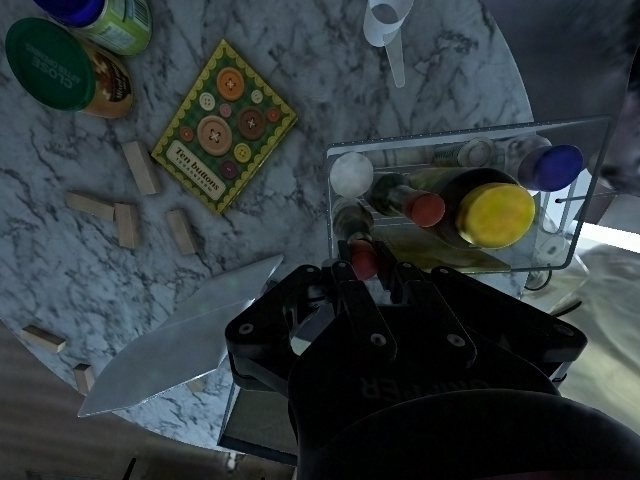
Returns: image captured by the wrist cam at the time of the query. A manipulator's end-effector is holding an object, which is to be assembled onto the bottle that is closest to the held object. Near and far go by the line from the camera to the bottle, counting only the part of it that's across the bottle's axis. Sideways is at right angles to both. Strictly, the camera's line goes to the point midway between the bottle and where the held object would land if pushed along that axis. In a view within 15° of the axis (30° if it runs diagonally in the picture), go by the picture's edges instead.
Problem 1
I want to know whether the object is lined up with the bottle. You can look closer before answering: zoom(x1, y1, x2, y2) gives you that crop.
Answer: zoom(310, 190, 410, 290)
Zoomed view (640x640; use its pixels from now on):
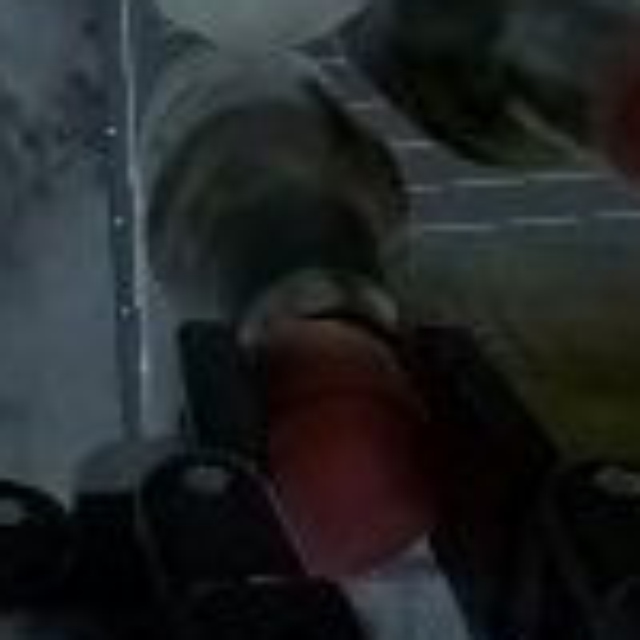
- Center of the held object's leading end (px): (308, 410)
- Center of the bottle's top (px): (336, 389)
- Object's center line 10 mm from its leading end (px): (320, 450)
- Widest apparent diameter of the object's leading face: 203 px
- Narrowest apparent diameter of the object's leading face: 175 px
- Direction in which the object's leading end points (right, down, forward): [0.01, -0.41, 0.91]
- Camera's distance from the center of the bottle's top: 17.7 cm
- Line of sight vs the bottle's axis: 23°
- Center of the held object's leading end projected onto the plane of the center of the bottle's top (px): (305, 402)
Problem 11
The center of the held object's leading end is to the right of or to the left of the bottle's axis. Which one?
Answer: Left
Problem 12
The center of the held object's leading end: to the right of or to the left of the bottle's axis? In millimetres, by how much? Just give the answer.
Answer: 4.2 mm left
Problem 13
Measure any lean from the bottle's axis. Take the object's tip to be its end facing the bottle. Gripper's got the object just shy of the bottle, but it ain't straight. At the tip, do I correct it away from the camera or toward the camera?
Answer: Away
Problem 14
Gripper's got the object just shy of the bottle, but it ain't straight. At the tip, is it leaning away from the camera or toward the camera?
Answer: Toward
